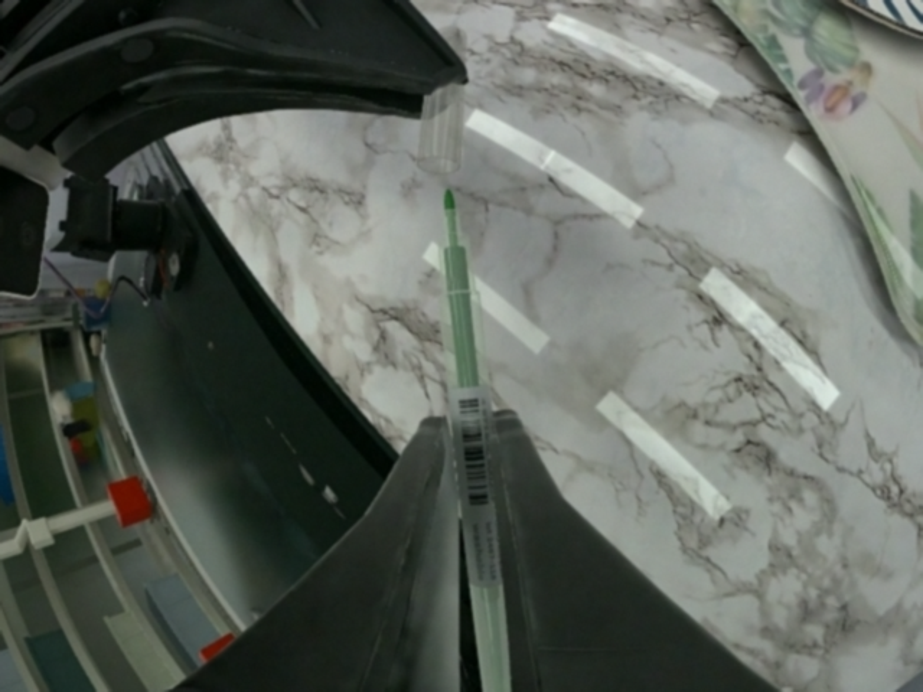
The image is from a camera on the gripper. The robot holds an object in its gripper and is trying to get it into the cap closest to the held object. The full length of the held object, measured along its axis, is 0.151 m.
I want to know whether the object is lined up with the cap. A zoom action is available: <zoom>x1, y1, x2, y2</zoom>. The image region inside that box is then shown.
<zoom>380, 110, 540, 270</zoom>
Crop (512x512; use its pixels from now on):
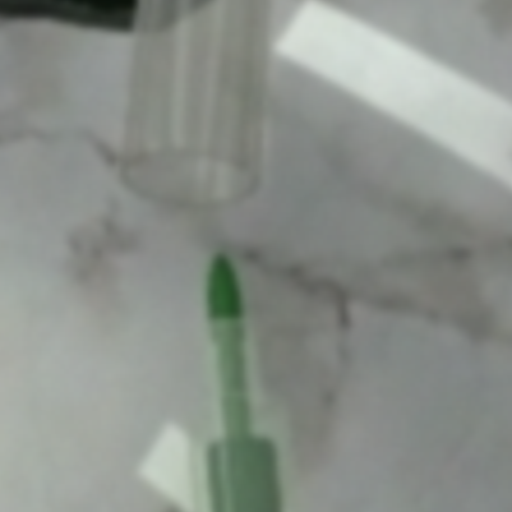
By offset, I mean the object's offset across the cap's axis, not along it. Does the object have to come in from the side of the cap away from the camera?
Yes
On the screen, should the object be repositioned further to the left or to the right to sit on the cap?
It should be repositioned further to the left.
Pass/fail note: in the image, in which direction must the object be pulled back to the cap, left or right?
Left
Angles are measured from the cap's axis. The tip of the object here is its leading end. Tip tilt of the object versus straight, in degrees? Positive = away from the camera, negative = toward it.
+5°
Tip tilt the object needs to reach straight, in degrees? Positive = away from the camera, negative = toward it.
-5°
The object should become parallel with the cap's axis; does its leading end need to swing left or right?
Right
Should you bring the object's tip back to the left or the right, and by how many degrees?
The right, 9°
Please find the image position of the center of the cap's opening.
[189, 179]
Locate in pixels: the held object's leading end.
[219, 253]
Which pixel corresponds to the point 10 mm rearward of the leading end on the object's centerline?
[232, 371]
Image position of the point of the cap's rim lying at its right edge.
[249, 183]
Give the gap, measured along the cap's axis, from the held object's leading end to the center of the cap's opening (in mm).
2.4 mm
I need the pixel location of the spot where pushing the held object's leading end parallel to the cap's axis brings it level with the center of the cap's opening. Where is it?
[221, 225]
